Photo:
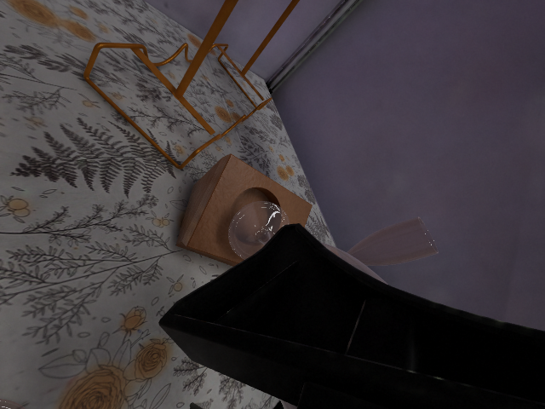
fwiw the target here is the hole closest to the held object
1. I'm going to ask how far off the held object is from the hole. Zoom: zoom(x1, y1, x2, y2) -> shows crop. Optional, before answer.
zoom(180, 120, 350, 290)
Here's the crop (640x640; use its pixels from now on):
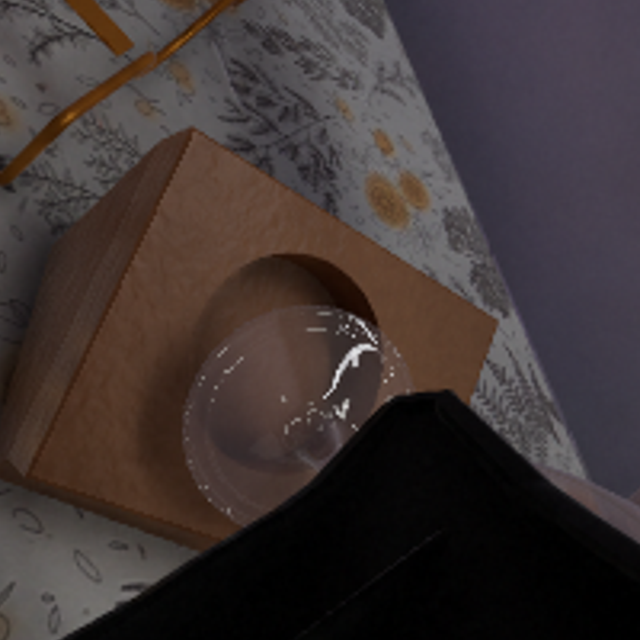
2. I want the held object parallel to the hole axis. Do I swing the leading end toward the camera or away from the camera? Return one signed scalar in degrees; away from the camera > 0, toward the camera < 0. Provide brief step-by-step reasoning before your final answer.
Leading end at (303, 421)
20 mm back along its center line: (320, 446)
If it were straight, that would be at (338, 432)
The difference has a component of 12.6 px toward the camera
At about 3.11 px/mm, that's 12.6 / 3.11 = 4.1 mm
Its back end leans asin(4.1 / 20) = 12° that way, so its leading end points away from the camera
Final answer: -12
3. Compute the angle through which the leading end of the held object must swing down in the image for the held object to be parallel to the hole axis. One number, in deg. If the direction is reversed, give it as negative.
14
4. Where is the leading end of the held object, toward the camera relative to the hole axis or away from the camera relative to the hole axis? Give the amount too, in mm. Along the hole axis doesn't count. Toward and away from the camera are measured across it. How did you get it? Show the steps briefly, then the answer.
Leading end at (303, 421), hole at (292, 363)
Gap along the axis ≈ 26.5 mm
Pushed straight in, it lands at (262, 409)
Its miss has a component of 18.3 px toward the camera
Scale that way ≈ 2.72 px/mm
Offset = 18.3 / 2.72 = 6.7 mm
Final answer: 6.7 mm toward
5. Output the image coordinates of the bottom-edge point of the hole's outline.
(266, 473)
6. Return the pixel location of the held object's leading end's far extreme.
(406, 449)
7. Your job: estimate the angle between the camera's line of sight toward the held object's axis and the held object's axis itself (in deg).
24
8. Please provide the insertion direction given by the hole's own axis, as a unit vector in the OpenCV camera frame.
[-0.54, -0.03, 0.84]
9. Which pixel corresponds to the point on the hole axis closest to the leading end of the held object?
(334, 371)
